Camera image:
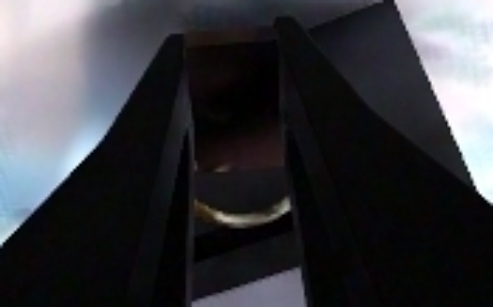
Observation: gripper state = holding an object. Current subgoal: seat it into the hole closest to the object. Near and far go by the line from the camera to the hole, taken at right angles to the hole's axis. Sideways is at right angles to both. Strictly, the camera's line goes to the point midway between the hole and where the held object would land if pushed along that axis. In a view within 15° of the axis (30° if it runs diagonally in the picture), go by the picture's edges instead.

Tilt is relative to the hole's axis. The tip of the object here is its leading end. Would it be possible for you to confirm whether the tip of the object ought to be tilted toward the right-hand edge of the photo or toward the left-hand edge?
It ought to be tilted toward the right-hand edge.
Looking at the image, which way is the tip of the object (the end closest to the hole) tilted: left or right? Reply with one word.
left
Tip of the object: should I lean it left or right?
Right.
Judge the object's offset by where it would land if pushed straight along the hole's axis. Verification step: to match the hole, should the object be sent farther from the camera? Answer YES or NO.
YES
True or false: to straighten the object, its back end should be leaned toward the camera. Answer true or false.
false
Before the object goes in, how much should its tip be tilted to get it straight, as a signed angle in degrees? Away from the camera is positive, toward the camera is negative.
-16°
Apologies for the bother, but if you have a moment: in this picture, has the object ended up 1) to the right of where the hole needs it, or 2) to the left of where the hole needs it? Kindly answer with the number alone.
1
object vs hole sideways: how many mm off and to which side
3 mm, right
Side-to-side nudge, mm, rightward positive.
-3 mm
